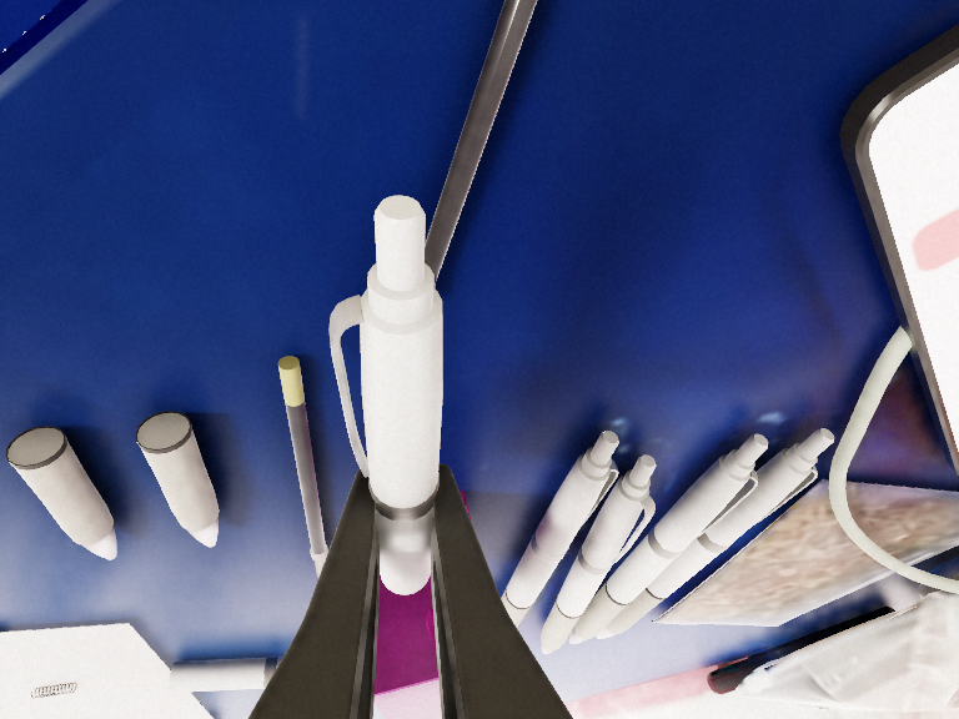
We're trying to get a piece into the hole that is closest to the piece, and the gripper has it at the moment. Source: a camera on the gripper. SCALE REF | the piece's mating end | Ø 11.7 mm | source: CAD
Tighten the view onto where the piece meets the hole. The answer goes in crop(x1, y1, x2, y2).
crop(310, 360, 600, 650)
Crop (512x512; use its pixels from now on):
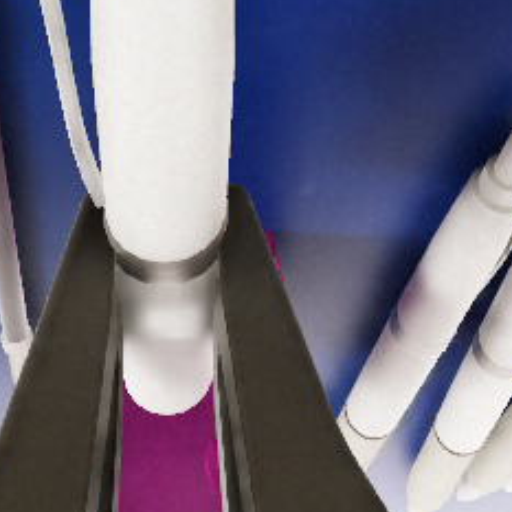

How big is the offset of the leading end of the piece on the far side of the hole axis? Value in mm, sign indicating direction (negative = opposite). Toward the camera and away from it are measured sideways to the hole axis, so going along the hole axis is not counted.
3.4

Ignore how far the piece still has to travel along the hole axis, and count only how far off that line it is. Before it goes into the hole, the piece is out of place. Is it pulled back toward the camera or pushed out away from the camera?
Pushed out

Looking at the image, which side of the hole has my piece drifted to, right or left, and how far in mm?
Left, 7.9 mm

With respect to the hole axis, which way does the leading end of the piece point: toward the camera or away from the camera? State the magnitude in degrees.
away, 6 deg

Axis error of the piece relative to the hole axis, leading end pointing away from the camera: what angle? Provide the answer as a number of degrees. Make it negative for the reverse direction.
6

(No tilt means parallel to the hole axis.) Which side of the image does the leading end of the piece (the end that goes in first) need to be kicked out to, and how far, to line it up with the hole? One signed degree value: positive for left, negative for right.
-5°

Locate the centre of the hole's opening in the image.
[249, 457]

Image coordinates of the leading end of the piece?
[169, 369]

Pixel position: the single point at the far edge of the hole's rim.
[239, 414]

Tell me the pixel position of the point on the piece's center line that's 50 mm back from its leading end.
[162, 161]

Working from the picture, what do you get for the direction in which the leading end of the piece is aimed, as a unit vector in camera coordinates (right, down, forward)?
[-0.08, 0.65, 0.76]

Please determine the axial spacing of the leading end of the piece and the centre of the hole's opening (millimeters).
26.9 mm

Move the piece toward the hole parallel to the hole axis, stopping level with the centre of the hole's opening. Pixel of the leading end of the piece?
[192, 450]

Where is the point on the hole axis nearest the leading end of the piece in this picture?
[235, 376]
